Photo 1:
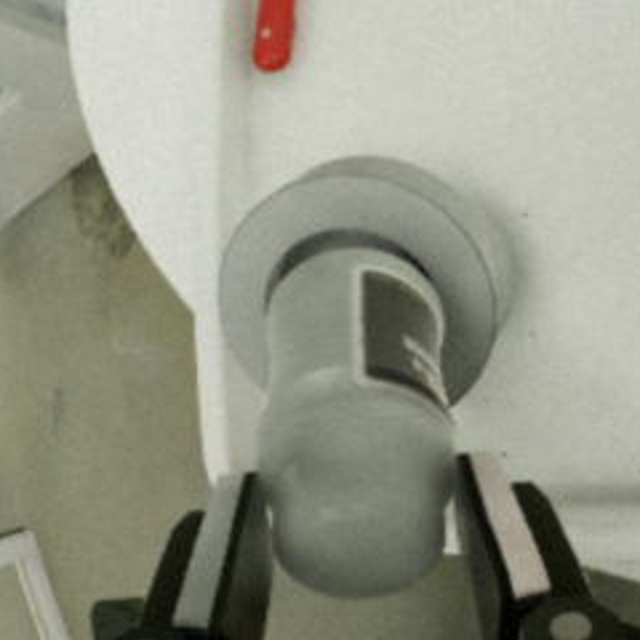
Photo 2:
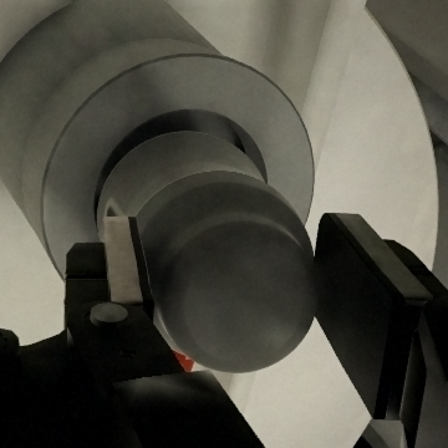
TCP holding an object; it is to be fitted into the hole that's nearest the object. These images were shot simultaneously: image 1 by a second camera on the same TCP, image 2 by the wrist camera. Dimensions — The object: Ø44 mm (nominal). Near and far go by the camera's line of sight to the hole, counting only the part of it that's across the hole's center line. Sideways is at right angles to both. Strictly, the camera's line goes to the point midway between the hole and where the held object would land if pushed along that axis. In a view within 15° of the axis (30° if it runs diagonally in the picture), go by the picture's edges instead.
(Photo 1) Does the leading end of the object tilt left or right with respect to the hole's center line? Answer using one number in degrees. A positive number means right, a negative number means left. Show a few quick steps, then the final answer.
Leading end at (354, 326)
50 mm back along its center line: (357, 472)
If it were straight, that would be at (298, 446)
The difference has a component of 64.6 px right
At about 5.54 px/mm, that's 64.6 / 5.54 = 11.7 mm
Its back end leans asin(11.7 / 50) = 14° that way, so its leading end points left
Answer: -14
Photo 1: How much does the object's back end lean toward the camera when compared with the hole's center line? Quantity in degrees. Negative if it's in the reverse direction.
-1
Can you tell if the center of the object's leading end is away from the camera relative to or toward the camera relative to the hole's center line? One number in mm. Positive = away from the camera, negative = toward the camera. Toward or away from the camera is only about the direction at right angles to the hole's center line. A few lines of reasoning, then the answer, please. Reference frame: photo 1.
Photo 1: leading end at (354, 326), hole at (350, 316)
Photo 2: leading end at (183, 217), hole at (182, 199)
Let g be the gap along the axis, d the offset away from photo 1's camera, and s the offset to the right in photo 1
s ≈ 2.0 mm
In photo 1 it looks 1.8 mm out along the axis: 0.46 g + 0.89 d - 0.01 s = 1.8
In photo 2 it looks 3.1 mm out along the axis: 0.46 g - 0.24 d - 0.85 s = 3.1
Solving: g = 9.1 mm, d = -2.6 mm
Answer: -2.6
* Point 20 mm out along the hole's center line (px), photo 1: (333, 351)
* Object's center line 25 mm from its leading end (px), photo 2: (199, 241)
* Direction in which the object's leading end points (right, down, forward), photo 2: [-0.03, -0.23, 0.97]
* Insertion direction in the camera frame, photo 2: [-0.23, -0.33, 0.91]
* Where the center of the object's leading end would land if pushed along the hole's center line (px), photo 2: (171, 205)
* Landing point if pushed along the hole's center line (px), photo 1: (361, 311)
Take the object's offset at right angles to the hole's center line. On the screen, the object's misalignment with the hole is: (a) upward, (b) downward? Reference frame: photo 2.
(b) downward
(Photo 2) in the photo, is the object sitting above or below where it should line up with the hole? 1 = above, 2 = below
2
